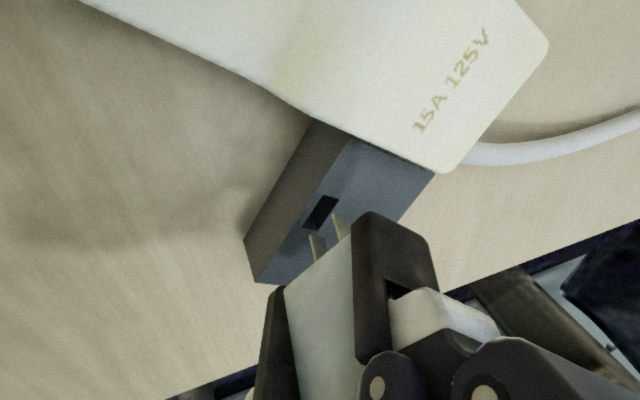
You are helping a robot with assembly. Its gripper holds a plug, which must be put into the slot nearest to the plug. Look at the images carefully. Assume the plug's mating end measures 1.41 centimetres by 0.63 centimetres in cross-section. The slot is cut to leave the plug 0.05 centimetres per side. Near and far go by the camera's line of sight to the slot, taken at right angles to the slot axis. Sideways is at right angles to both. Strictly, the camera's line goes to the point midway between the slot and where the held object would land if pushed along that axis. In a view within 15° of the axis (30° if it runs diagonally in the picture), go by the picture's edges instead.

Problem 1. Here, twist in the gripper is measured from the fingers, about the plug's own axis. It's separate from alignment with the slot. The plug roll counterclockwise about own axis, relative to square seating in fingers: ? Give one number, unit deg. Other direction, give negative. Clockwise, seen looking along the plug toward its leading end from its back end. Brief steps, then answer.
Across its leading end, its midline runs from (315, 237) to (340, 214)
Square in the fingers, that would run from (315, 237) to (340, 213)
So it's rolled about 1° clockwise
=> -1
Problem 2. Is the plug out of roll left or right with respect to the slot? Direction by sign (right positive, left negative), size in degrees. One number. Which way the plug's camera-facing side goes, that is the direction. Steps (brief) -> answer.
Across its leading end, its midline runs from (315, 237) to (340, 214)
Matched to the slot, that would run from (315, 237) to (340, 213)
So it's rolled about 1° right
=> 1
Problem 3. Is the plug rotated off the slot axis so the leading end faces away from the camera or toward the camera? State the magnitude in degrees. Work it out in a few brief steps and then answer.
If it were straight, the plug would be seen about 48° from end-on
It's seen about 56° from end-on
Its back end leans 56 - 48 = 8° away from the camera, so its leading end points toward the camera
=> toward, 8°
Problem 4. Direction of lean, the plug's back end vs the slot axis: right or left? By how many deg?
left, 12°
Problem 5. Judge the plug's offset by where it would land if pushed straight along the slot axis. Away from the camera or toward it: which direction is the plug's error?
Toward the camera.
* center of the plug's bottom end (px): (327, 225)
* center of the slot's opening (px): (320, 213)
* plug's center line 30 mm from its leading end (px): (349, 311)
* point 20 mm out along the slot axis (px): (343, 253)
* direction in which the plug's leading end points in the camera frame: [-0.20, -0.76, 0.61]
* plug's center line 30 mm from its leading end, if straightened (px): (367, 297)
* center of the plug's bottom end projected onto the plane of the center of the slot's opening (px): (319, 211)
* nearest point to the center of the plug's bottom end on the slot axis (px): (328, 227)
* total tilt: 14°
